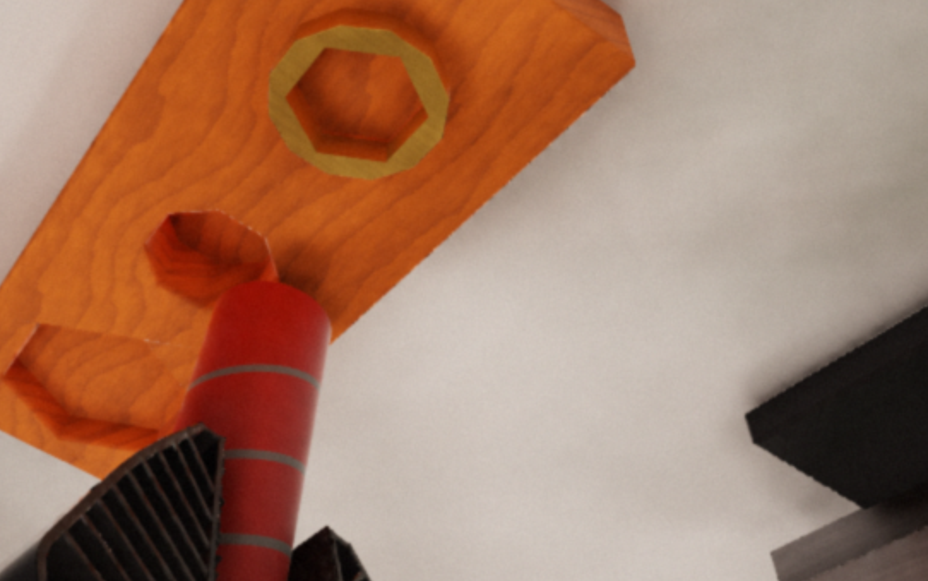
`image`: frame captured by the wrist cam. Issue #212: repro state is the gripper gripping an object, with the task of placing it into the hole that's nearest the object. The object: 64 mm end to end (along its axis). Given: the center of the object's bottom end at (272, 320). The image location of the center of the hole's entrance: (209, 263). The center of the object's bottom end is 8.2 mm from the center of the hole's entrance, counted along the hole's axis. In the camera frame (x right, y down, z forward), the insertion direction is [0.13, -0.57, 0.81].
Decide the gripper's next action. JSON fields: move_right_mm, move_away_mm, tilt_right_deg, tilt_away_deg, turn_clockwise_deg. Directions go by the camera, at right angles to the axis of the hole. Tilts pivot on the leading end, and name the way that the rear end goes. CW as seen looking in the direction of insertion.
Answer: {"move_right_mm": -15.7, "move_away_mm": -2.1, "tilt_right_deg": 0, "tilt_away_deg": -1, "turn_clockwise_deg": 0}

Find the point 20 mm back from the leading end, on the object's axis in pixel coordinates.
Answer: (251, 402)

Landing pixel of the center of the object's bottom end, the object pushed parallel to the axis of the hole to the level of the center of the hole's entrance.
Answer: (280, 291)

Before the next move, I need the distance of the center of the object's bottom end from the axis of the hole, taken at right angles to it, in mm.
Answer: 15.8
